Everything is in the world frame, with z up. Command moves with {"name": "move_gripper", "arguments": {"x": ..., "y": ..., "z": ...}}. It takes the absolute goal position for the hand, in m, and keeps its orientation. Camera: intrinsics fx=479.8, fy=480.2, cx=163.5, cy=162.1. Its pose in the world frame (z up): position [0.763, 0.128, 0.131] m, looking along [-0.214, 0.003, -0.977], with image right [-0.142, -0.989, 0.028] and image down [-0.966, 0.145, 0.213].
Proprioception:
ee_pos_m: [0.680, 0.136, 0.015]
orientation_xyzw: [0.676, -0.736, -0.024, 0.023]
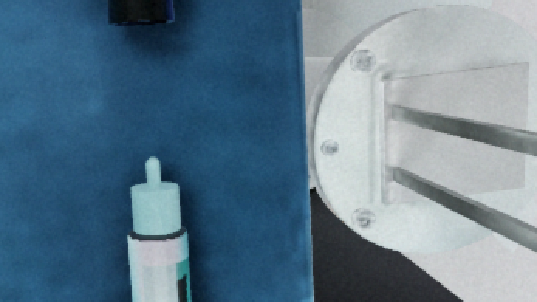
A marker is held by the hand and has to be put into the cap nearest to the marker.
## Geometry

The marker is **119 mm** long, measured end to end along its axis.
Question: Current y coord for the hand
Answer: 0.136
